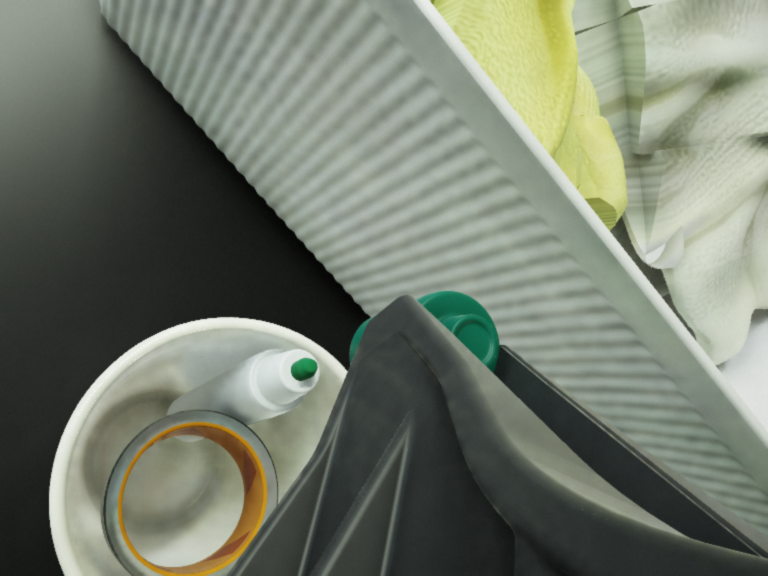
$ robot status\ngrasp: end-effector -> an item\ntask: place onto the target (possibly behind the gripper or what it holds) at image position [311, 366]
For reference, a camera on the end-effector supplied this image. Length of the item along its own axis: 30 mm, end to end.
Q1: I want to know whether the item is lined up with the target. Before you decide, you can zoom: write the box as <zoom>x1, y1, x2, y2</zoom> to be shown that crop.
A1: <zoom>270, 270, 480, 480</zoom>
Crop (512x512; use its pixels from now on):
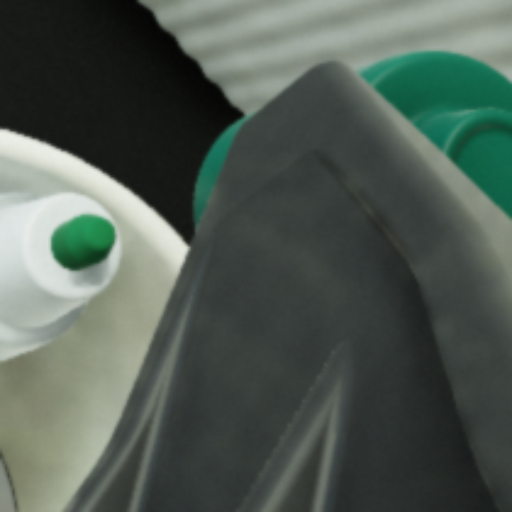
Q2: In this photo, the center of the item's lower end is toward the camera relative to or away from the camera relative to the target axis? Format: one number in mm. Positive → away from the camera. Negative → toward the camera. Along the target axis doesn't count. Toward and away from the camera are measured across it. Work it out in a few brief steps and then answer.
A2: Leading end at (285, 211), target at (101, 235)
Gap along the axis ≈ 35.1 mm
Pushed straight on, it lands at (118, 239)
Its miss has a component of 16.3 px away from the camera
Scale that way ≈ 9.37 px/mm
Offset = 16.3 / 9.37 = 1.7 mm
So: +1.7
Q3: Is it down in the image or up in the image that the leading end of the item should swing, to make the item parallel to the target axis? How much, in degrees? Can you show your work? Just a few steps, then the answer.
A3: Leading end at (285, 211)
20 mm back along its center line: (416, 185)
If it were straight, that would be at (418, 189)
The difference has a component of 4.5 px up in the image
At about 14.1 px/mm, that's 4.5 / 14.1 = 0.3 mm
Its tail end leans asin(0.3 / 20) = 1° that way, so its leading end points down in the image
So: up, 1°
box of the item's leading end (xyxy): [190, 107, 375, 317]
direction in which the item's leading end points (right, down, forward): [-0.46, 0.18, 0.87]
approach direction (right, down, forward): [-0.47, 0.16, 0.87]
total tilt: 1°
